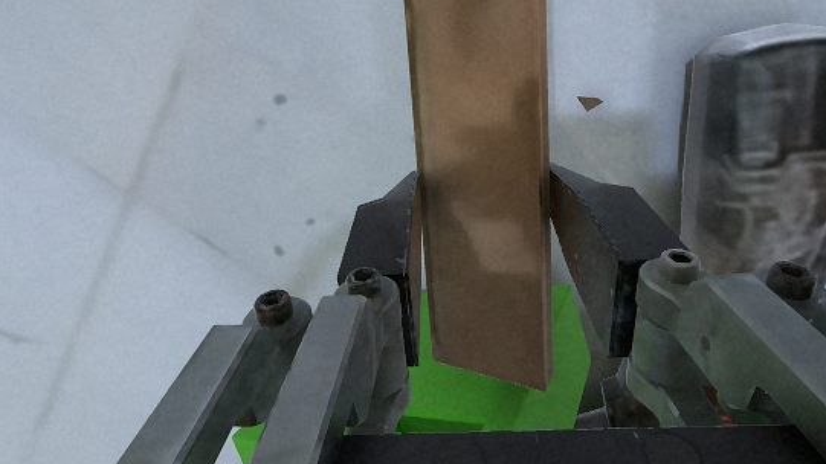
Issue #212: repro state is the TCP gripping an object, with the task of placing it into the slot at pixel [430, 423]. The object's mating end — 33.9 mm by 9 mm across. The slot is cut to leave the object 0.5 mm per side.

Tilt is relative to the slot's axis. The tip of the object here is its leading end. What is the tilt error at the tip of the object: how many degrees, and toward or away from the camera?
3° away from the camera

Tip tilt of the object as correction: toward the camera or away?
As correction, the tip should be tilted 3° toward the camera.

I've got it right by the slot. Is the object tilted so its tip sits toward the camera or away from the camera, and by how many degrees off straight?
Tip away from the camera, 3°

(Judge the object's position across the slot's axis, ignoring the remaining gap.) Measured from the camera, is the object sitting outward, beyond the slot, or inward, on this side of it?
Inward

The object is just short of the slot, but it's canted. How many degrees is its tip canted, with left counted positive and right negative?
+13°

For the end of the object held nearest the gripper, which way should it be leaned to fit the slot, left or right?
left

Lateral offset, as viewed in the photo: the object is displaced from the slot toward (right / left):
Right

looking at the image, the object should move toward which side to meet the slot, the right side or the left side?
the left side

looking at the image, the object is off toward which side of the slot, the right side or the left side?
the right side

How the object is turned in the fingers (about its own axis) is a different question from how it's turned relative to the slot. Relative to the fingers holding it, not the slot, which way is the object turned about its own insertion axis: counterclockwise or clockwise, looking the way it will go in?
Clockwise

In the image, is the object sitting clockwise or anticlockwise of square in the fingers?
clockwise
